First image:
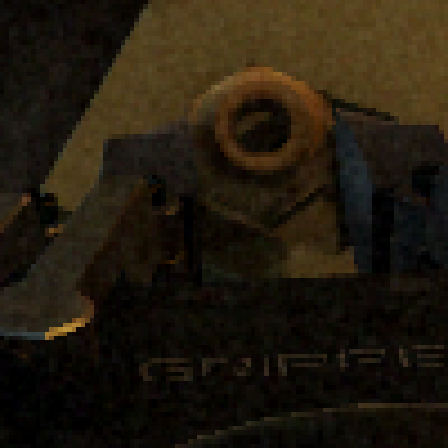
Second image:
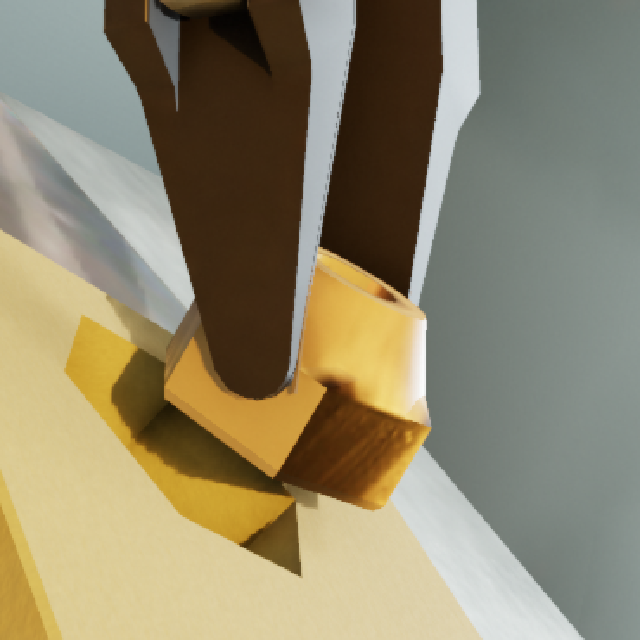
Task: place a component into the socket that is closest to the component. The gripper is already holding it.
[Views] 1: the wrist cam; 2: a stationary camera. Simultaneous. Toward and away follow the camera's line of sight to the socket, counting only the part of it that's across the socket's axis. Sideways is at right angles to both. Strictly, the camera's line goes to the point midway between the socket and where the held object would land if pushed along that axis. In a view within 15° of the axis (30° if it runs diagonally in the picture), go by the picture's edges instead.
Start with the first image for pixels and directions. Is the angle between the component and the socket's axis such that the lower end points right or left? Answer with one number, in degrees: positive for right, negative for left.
-4

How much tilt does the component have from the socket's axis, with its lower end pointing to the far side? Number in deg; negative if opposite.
+13

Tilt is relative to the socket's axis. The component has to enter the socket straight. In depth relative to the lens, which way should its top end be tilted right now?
Away from the lens

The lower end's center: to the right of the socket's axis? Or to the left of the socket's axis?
Left

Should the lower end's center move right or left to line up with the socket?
Right

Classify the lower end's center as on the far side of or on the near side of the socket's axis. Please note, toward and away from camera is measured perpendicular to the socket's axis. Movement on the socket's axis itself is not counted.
Far side

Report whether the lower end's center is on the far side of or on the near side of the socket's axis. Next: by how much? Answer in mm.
Far side, 1.6 mm
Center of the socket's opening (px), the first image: (321, 170)
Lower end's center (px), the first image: (259, 157)
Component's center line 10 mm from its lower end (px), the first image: (261, 140)
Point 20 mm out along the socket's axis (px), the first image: (320, 112)
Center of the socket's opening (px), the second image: (186, 439)
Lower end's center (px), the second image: (265, 432)
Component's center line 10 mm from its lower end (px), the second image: (314, 348)
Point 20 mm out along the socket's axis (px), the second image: (328, 292)
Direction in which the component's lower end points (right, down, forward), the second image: [-0.47, 0.87, 0.15]
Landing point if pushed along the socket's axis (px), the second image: (242, 456)
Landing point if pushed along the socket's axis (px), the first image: (260, 166)
